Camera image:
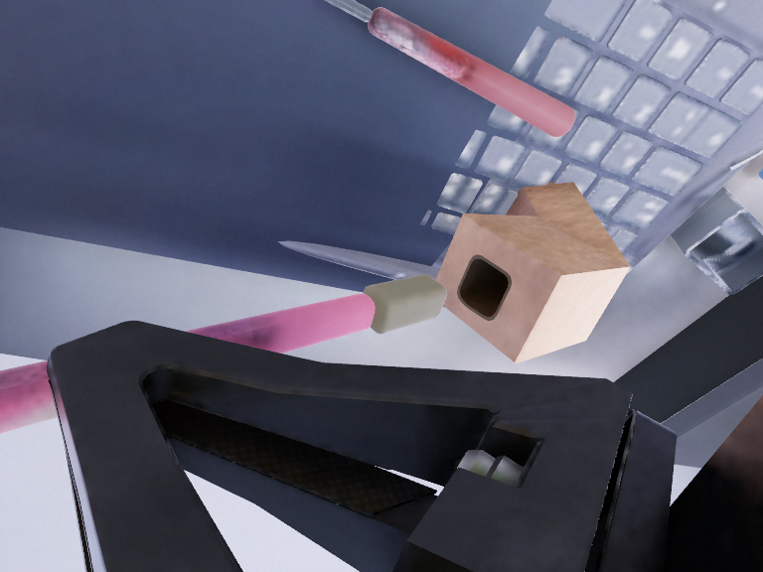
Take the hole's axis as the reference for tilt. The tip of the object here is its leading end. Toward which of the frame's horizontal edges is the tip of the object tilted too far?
Toward the top edge
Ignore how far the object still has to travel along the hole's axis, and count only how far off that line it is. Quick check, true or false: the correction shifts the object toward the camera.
False
